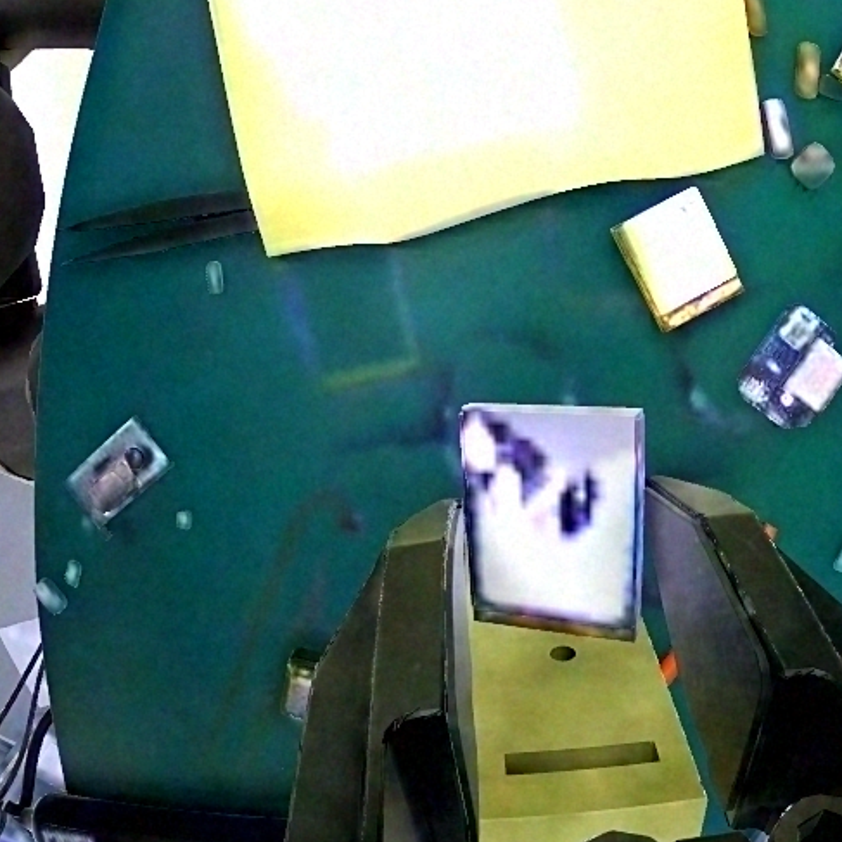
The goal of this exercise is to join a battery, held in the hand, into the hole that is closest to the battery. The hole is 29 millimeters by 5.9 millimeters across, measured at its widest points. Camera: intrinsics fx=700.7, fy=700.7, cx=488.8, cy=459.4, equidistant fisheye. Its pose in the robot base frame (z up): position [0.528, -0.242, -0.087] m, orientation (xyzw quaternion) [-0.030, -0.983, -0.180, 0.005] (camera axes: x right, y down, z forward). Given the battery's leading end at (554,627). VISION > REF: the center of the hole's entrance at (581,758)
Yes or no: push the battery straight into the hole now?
No. Swing the battery's rear end 6° toward the camera, pivoting on its leading end. Twist it 23° counterclockwise, as seen from its rear end. Move the battery 4.9 mm right and 0.6 mm away from the camera. Then guide it straight in.

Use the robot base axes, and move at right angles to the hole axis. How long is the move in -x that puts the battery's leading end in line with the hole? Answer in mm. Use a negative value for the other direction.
5.0

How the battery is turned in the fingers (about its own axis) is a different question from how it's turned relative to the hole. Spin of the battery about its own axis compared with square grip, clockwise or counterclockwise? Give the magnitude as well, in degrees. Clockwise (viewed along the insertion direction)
Clockwise, 24°

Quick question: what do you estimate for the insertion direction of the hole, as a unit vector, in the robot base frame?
[0.00, 1.00, 0.00]

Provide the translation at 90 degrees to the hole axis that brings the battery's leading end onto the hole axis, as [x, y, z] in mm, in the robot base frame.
[-5.0, 0.0, 0.0]

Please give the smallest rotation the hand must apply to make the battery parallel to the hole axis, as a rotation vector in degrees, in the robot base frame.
[-6, 0, 1]

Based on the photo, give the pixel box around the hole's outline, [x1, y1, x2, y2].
[504, 740, 660, 775]

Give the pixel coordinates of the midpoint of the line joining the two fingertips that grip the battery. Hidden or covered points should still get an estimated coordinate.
(550,499)

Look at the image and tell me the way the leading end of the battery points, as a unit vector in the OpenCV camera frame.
[0.05, 0.97, 0.25]

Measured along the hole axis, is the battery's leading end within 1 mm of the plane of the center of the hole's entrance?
No

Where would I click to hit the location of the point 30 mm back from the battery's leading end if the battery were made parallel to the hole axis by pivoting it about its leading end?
(550,454)

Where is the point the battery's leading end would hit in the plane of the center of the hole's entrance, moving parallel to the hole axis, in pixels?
(555,760)

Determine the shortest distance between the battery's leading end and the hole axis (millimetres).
5.0 mm
